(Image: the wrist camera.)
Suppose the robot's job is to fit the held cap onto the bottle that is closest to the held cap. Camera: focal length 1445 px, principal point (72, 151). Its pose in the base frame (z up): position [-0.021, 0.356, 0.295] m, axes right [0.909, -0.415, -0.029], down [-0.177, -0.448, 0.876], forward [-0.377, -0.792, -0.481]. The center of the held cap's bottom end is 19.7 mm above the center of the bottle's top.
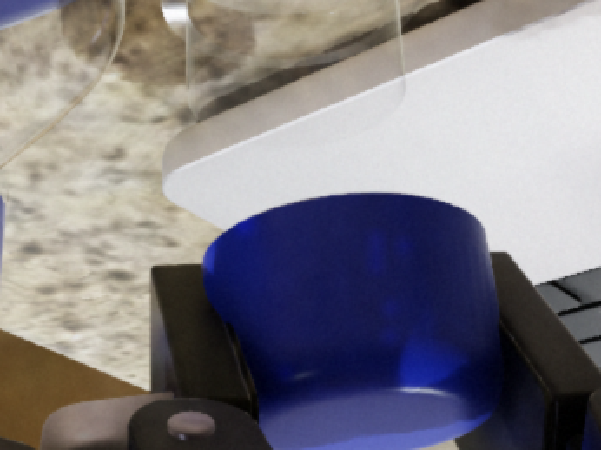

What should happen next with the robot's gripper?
Swing the held cap's tail end 3° to the left, pivoting on its leading end. Move the held cap 4 mm to the left and 2 mm nearer to the camera. Then push it straight on.

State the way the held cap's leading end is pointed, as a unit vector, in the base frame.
[-0.05, 0.03, -1.00]

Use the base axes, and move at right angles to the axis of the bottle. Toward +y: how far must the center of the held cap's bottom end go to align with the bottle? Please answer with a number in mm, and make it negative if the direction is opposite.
+3

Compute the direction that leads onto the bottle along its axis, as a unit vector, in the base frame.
[0.00, 0.00, -1.00]

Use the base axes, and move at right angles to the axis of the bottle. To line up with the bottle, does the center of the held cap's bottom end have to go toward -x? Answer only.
Yes

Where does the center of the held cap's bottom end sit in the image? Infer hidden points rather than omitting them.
(342, 252)

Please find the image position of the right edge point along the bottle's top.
(407, 87)

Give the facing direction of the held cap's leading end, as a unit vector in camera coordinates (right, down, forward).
[-0.03, -0.88, 0.47]

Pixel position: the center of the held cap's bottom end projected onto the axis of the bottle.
(303, 247)

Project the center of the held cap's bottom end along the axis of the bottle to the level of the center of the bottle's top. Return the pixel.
(332, 101)
